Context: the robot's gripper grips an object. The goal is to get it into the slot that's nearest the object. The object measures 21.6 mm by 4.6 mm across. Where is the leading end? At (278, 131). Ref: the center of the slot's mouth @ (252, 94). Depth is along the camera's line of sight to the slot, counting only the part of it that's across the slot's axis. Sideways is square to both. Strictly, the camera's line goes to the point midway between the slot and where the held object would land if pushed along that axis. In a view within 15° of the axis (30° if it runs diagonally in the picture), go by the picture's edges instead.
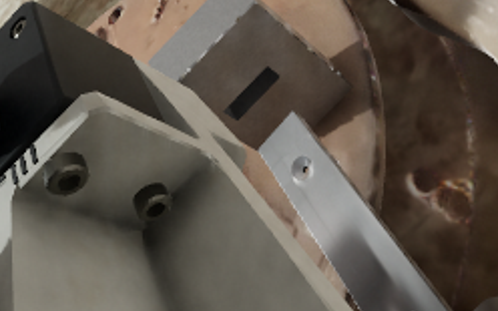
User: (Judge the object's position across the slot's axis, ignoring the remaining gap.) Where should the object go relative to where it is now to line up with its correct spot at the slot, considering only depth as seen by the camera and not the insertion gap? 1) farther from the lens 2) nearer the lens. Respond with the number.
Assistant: 2
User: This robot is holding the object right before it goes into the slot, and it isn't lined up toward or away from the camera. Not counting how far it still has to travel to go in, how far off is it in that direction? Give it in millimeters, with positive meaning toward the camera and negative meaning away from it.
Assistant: -5 mm
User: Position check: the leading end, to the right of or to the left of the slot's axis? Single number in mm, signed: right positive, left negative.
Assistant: 0
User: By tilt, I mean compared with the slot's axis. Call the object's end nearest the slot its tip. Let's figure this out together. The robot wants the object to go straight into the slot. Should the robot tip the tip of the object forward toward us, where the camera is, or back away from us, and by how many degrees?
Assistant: Back away from us, 3 degrees.
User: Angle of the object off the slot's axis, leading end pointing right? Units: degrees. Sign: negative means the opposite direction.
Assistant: -1
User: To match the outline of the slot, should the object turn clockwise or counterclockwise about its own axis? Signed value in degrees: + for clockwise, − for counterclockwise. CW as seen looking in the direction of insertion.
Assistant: 4
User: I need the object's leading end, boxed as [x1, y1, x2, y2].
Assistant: [257, 109, 299, 152]
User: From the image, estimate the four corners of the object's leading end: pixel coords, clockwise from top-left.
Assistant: (292, 109), (299, 113), (264, 152), (257, 149)
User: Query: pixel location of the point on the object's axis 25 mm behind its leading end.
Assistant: (310, 177)
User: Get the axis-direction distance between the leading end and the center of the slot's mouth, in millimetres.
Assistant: 21 mm
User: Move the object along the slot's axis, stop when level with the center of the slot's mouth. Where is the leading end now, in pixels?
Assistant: (257, 99)
